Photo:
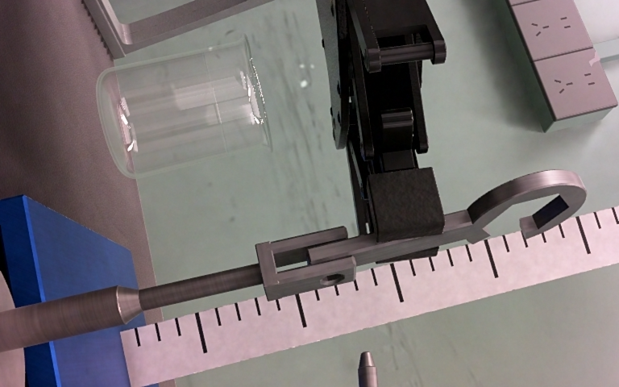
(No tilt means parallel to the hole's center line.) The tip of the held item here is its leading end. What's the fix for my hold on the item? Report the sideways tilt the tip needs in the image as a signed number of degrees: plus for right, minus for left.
-10°
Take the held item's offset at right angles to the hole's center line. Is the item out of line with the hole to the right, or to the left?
right
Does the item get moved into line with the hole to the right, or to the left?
left
